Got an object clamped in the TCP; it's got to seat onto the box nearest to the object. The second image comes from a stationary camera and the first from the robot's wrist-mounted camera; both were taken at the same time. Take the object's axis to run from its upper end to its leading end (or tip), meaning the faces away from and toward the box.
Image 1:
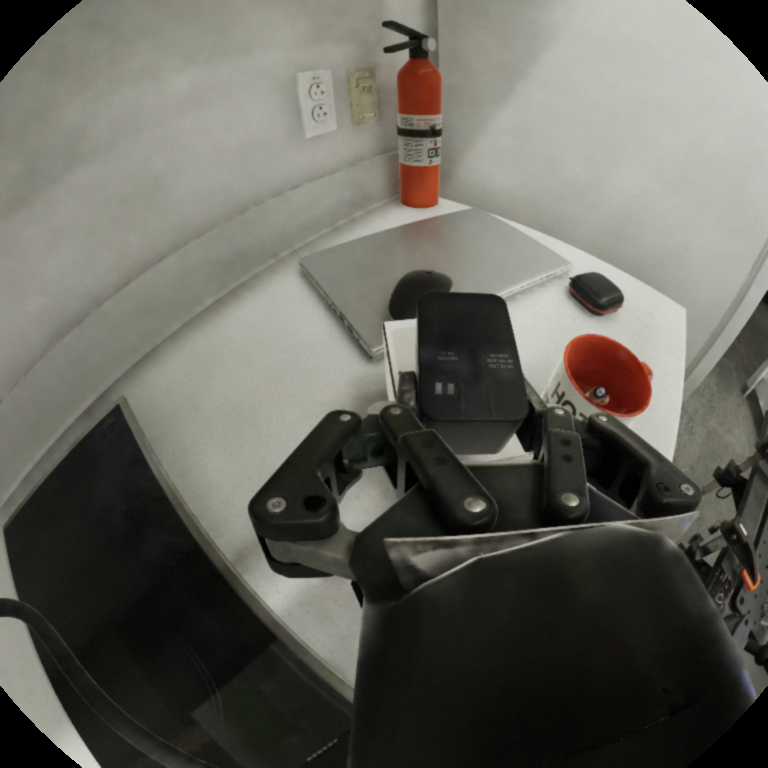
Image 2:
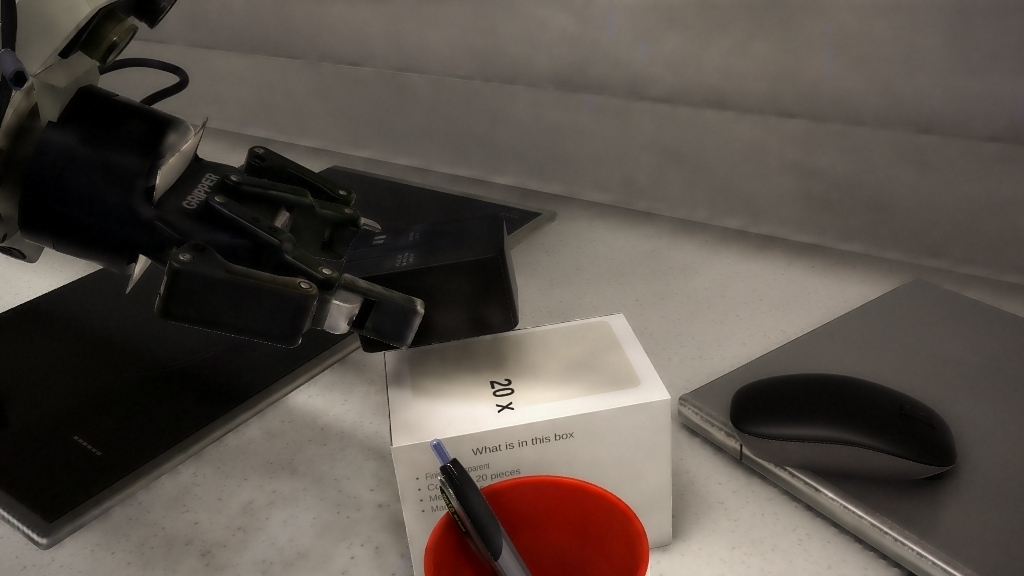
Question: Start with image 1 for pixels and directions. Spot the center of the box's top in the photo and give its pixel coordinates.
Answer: [452, 378]
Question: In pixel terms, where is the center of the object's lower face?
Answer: [457, 391]
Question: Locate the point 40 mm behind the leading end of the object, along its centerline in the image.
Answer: [469, 347]
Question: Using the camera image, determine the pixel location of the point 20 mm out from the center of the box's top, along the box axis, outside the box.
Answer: [456, 359]
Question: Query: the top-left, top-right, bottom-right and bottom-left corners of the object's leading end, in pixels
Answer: [415, 338], [490, 340], [506, 454], [415, 455]
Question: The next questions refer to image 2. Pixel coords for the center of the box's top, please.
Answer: [517, 372]
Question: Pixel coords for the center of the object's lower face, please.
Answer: [442, 318]
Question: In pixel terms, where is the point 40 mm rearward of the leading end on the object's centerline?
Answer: [423, 244]
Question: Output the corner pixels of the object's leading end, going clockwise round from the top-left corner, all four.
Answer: [372, 306], [518, 282], [519, 331], [359, 356]
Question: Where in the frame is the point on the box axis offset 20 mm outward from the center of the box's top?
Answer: [514, 337]
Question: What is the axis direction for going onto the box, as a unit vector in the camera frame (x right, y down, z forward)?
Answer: [0.08, 0.88, 0.46]
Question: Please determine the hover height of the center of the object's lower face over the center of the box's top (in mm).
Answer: 32.0 mm
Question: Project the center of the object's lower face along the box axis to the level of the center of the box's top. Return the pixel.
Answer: [449, 373]
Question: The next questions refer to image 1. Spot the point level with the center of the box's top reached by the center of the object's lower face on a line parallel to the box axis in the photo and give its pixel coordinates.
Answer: [451, 421]
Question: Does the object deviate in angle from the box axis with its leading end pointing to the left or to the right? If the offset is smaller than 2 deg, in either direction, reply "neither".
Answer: neither
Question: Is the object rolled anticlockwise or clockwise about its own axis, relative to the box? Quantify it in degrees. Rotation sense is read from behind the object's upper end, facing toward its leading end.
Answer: Clockwise, 10 deg
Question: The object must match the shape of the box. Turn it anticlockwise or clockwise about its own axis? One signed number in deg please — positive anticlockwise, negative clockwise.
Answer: +10
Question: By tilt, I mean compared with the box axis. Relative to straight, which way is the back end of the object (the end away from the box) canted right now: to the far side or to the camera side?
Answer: Camera side
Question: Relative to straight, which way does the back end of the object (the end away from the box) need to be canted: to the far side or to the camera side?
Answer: Far side
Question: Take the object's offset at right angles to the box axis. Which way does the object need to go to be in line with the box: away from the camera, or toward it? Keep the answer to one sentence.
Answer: It needs to go away from the camera.
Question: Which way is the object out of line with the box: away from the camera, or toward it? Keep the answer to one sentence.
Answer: It is out of line toward the camera.
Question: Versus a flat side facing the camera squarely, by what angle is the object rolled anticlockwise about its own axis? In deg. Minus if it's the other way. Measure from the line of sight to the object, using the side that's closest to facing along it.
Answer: +17
